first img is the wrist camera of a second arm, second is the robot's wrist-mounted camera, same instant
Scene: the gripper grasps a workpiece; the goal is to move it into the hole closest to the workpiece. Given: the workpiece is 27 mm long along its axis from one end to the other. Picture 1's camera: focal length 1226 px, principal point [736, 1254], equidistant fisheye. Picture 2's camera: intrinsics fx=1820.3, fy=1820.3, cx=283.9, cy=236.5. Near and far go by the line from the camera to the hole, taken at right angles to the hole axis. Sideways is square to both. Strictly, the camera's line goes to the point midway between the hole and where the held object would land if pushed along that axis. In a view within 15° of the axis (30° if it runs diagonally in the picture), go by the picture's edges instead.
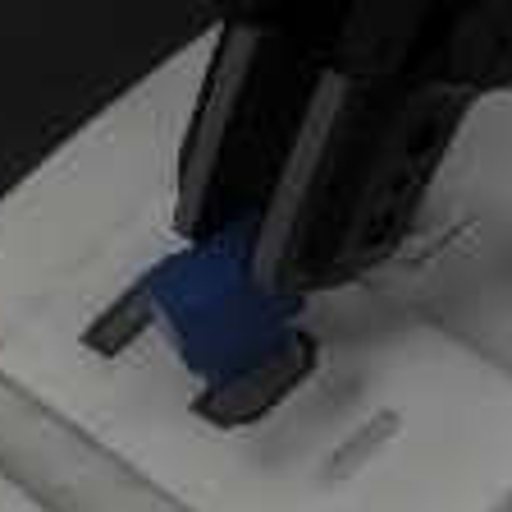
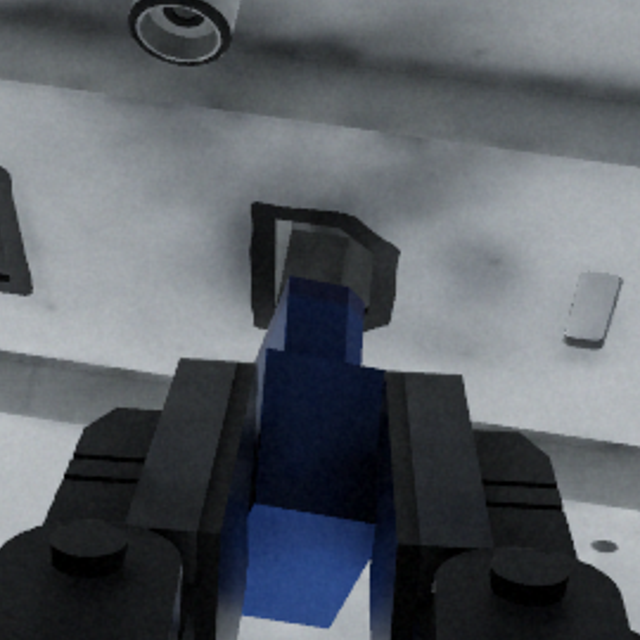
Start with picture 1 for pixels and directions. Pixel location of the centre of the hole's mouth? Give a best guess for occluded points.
[259, 377]
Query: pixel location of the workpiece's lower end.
[247, 355]
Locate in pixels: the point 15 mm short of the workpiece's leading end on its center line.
[229, 304]
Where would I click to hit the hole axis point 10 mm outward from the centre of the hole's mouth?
[241, 346]
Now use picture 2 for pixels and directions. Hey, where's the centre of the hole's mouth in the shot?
[322, 277]
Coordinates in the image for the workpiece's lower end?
[308, 330]
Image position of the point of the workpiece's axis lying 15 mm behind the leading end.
[300, 460]
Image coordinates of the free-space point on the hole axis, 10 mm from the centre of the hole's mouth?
[306, 361]
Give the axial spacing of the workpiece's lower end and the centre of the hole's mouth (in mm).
6.6 mm
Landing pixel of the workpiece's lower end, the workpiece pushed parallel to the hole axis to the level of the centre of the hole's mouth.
[319, 275]
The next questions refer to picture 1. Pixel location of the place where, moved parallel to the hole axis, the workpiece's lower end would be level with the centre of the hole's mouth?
[259, 375]
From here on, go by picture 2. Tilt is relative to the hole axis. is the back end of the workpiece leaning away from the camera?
no
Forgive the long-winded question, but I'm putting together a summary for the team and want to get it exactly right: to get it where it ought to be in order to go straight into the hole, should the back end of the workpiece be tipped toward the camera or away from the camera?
Away
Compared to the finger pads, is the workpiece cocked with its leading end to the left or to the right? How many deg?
0°
